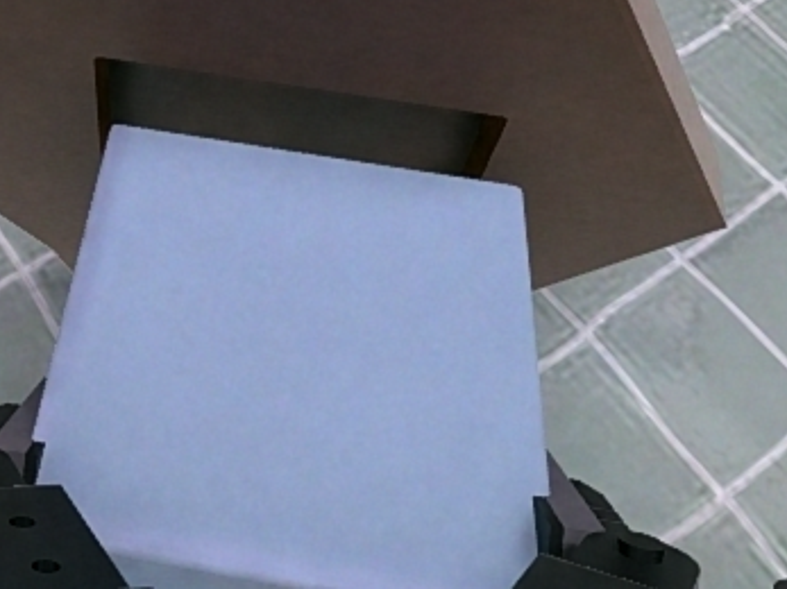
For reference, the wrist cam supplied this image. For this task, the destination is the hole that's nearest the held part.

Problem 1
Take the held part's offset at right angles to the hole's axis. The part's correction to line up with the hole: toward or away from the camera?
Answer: Toward
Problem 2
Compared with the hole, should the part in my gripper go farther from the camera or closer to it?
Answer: It should go closer to the camera.
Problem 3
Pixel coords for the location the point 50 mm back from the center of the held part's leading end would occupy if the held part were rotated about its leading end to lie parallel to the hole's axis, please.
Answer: [264, 566]
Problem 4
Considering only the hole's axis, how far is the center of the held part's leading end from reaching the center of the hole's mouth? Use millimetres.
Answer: 16.7 mm
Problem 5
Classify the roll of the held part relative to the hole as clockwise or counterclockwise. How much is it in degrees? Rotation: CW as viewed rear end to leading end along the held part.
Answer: Counterclockwise, 1°
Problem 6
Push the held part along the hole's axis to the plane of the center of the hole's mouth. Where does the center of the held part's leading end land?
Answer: [299, 189]
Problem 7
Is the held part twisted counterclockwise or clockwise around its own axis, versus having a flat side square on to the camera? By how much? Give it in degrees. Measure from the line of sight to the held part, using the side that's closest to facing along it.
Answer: 0°
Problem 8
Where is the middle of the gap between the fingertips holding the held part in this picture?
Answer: [280, 476]
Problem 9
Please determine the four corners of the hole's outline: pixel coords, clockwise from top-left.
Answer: [72, 55], [516, 104], [436, 272], [107, 230]
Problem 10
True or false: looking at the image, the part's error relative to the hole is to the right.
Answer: True
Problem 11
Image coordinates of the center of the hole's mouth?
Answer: [278, 177]
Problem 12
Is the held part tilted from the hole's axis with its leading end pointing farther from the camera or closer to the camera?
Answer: Farther
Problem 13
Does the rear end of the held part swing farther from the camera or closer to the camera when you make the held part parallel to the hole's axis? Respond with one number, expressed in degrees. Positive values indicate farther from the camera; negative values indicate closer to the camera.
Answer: 14
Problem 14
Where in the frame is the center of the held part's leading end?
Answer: [291, 271]
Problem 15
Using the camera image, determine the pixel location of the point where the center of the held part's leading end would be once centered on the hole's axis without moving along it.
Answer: [269, 259]
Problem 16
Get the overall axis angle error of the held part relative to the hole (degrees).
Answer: 14°
